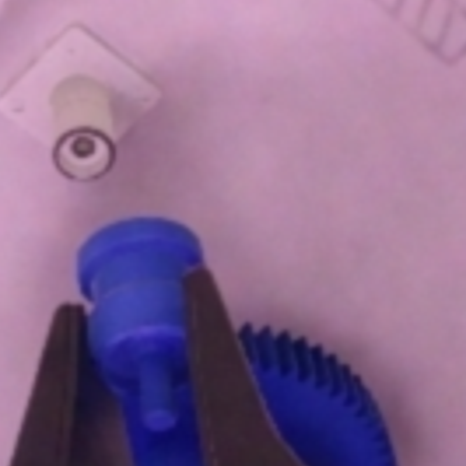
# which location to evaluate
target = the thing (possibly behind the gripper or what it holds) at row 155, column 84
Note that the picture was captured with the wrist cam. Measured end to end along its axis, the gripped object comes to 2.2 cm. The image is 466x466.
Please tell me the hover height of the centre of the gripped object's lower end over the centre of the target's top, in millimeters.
31.2 mm

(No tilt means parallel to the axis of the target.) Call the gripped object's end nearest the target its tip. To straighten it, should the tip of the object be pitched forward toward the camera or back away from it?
The tip should be pitched back away from the camera.

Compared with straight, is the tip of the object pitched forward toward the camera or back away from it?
The tip is pitched forward toward the camera.

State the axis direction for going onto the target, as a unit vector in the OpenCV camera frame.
[-0.08, -0.50, 0.86]

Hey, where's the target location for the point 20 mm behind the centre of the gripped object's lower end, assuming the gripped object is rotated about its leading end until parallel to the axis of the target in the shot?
(153, 366)

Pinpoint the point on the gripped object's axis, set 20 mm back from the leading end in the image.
(158, 403)

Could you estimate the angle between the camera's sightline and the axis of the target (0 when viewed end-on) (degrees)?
31.9 deg

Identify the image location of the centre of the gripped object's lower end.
(138, 254)

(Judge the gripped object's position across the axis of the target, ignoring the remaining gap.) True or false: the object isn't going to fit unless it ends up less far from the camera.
False

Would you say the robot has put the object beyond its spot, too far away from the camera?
No

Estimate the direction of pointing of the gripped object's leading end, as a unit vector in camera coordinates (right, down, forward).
[-0.11, -0.73, 0.67]
